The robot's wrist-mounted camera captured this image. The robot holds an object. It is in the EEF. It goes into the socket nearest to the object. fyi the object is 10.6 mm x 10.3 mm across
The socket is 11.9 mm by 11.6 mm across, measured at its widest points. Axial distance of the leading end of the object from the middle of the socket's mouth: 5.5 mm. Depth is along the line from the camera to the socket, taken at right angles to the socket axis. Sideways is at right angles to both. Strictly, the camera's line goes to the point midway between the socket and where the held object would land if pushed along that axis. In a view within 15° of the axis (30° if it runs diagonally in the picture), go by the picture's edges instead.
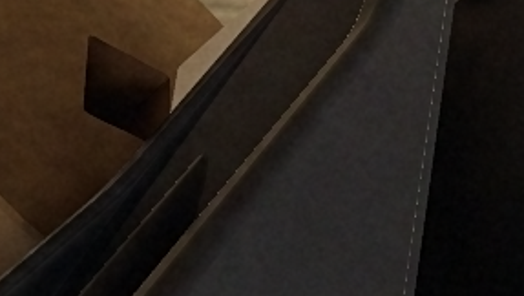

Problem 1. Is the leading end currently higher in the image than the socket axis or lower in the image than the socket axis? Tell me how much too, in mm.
Lower, 8 mm

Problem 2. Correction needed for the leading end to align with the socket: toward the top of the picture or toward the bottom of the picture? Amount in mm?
Up, 8 mm
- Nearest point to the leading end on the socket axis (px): (158, 65)
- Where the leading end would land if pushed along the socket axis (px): (177, 148)

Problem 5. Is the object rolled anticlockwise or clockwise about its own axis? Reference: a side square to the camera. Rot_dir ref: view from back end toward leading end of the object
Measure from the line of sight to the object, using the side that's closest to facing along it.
Anticlockwise
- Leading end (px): (208, 121)
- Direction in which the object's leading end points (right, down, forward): [-0.68, 0.58, 0.43]
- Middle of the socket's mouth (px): (129, 92)

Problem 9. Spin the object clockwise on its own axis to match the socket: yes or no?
No

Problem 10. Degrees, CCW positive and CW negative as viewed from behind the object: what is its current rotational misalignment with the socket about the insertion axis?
-8.3°

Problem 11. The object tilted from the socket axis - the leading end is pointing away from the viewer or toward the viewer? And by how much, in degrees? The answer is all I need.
Toward, 0.5°

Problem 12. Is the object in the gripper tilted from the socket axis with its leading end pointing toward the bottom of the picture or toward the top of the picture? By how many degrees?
Up, 0.6°

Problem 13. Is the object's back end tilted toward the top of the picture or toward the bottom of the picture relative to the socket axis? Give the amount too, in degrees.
Down, 0.6°
